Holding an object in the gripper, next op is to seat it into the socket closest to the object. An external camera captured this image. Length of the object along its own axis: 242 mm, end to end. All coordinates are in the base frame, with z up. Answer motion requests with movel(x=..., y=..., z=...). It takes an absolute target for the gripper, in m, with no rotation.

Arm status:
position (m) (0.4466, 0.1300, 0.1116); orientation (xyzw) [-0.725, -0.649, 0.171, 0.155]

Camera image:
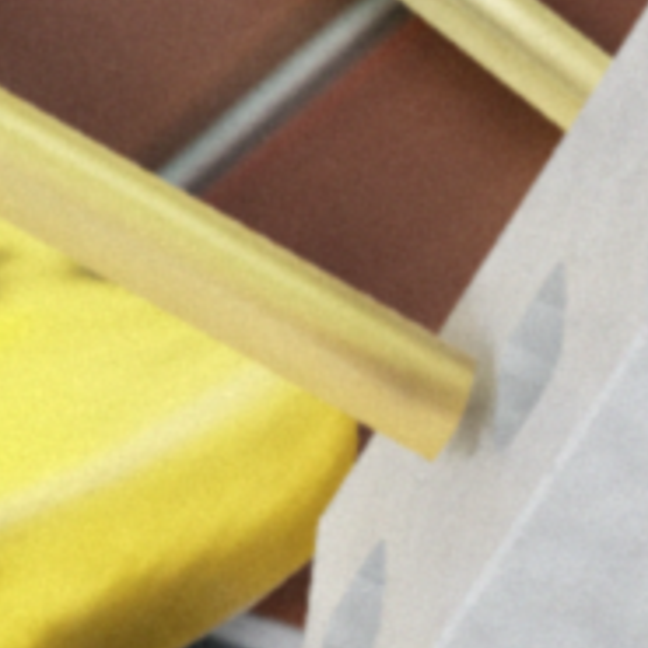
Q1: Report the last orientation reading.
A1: [-0.725, -0.649, 0.171, 0.155]
